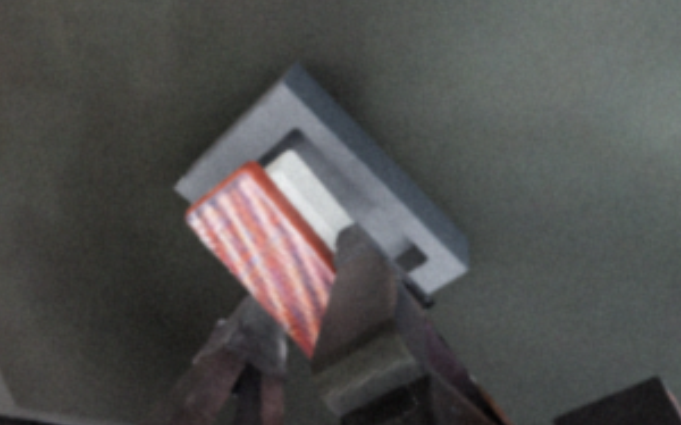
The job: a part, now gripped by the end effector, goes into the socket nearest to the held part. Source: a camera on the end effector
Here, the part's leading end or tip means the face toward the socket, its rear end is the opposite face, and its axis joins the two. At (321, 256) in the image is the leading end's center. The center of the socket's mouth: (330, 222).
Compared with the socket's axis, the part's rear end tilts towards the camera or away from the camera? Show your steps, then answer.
If it were straight, the part would be seen about 38° from end-on
It's seen about 29° from end-on
Its rear end leans 38 - 29 = 9° towards the camera, so its leading end points away from the camera
So: towards
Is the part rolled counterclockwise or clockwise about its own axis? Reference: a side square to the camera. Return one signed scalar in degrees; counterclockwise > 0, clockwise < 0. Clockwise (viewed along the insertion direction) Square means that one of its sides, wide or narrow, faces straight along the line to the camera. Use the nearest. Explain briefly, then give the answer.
Across its leading end, its midline runs from (252, 177) to (385, 330)
Square to the camera, that would run from (222, 223) to (422, 290)
So it's rolled about 34° clockwise
So: -34
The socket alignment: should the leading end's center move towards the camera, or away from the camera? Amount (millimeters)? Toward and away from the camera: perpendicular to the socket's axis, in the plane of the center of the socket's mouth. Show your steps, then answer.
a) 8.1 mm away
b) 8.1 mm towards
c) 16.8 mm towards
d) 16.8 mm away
Leading end at (321, 256), socket at (330, 222)
Gap along the axis ≈ 32.9 mm
Pushed straight in, it lands at (338, 205)
Its miss has a component of 18.0 px towards the camera
Scale that way ≈ 2.21 px/mm
Offset = 18.0 / 2.21 = 8.1 mm
So: a
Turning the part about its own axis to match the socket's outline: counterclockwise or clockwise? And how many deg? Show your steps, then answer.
Across its leading end, its midline runs from (252, 177) to (385, 330)
Matched to the socket, that would run from (247, 181) to (391, 326)
So it's rolled about 4° clockwise
So: counterclockwise, 4°
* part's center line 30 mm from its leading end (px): (305, 305)
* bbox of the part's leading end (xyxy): [215, 146, 426, 352]
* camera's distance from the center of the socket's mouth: 23.1 cm
